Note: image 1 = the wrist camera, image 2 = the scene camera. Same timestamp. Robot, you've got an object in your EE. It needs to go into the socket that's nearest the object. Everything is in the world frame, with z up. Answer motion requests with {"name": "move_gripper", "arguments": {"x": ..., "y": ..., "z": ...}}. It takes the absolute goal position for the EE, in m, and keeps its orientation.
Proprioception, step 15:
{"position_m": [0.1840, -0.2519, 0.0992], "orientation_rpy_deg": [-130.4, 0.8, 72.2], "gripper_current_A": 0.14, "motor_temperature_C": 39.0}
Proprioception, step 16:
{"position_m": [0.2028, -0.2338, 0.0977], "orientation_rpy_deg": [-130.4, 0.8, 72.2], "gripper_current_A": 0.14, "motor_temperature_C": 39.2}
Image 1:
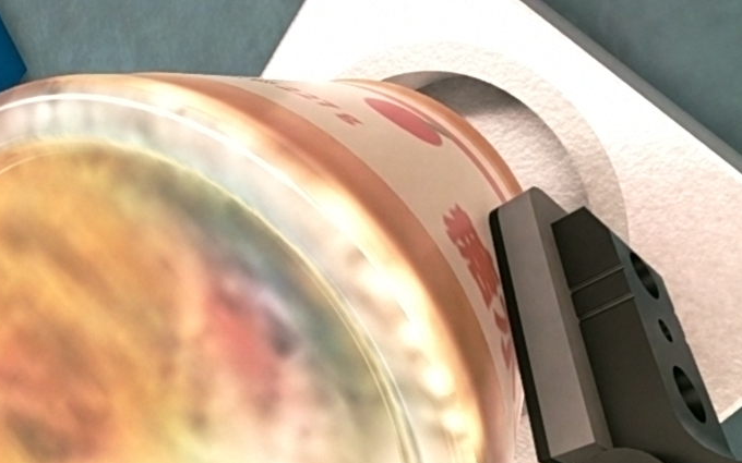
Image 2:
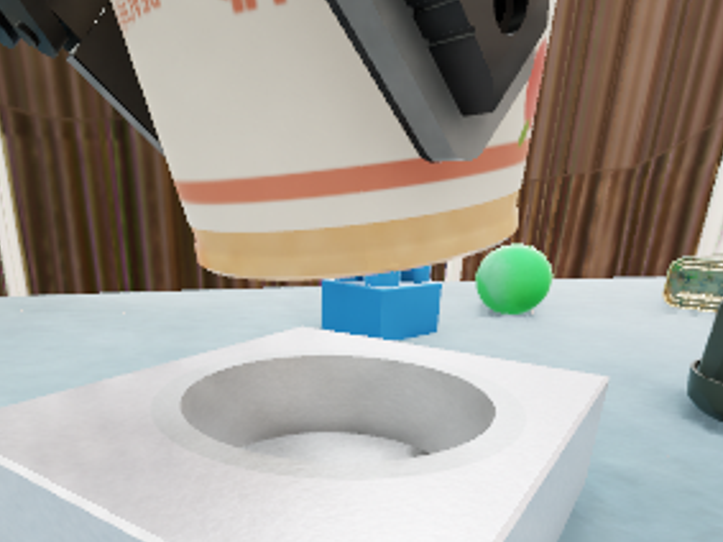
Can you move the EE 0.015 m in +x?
{"name": "move_gripper", "arguments": {"x": 0.2178, "y": -0.2338, "z": 0.0977}}
